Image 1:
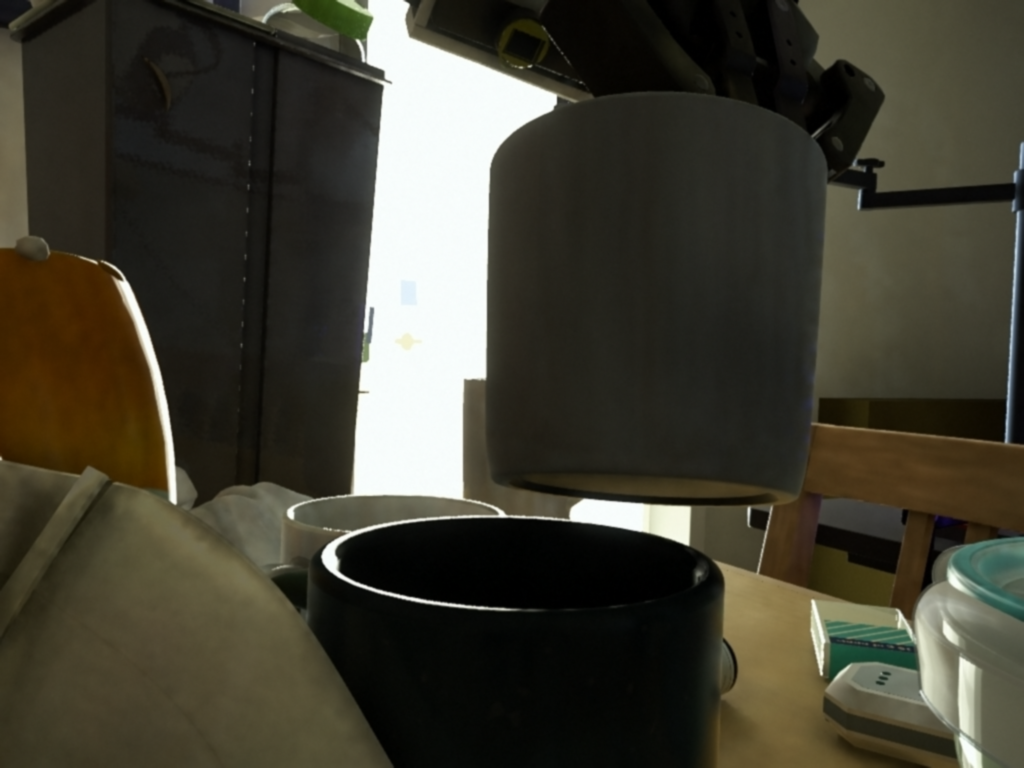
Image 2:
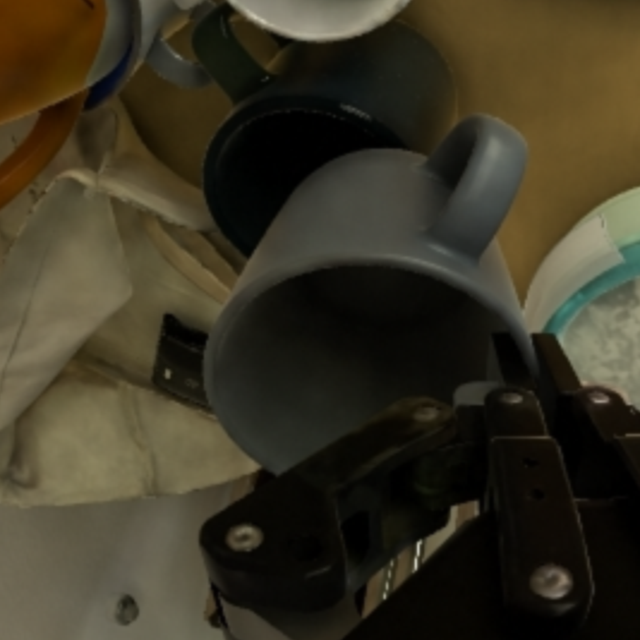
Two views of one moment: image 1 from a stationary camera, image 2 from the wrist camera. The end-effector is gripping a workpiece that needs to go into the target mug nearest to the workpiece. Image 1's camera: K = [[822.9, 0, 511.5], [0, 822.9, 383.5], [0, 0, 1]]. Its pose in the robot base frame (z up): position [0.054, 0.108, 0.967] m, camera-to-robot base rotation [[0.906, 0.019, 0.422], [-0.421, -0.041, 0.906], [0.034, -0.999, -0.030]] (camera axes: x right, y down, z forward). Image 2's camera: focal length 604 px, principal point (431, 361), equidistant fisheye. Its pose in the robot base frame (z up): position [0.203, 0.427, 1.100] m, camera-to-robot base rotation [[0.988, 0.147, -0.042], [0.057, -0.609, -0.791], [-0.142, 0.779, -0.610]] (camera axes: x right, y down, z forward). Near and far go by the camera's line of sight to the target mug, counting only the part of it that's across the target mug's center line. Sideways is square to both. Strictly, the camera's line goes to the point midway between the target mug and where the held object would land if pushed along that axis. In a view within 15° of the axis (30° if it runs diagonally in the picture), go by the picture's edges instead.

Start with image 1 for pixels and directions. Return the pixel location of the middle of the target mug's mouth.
(516, 553)

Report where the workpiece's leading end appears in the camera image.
(640, 492)

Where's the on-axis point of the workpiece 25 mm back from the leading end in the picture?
(644, 394)

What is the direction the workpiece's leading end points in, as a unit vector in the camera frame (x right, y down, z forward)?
[-0.08, 0.97, -0.21]

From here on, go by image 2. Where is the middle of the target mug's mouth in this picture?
(310, 206)

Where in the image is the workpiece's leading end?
(385, 242)

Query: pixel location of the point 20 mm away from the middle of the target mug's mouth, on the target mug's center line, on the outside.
(295, 238)

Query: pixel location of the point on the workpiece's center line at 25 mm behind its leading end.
(381, 278)

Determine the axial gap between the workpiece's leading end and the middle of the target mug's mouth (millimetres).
13.6

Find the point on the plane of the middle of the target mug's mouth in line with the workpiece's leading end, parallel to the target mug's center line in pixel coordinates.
(392, 219)

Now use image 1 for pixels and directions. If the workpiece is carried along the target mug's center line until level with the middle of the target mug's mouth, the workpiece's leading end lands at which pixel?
(637, 546)

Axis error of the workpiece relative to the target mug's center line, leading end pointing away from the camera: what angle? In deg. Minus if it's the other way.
-14

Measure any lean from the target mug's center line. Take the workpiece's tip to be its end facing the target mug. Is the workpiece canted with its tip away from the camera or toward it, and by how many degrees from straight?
Tip toward the camera, 14°

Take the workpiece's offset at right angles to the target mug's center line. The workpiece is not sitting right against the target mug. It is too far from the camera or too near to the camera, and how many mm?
Too far from the camera, by 14.5 mm.

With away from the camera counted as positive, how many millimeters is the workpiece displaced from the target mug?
14.5 mm

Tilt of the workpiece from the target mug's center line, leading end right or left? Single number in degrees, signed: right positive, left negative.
-1

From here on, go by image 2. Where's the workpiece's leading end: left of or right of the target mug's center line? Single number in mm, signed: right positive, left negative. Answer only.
31.5

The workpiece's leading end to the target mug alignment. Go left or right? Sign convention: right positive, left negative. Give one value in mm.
-31.5
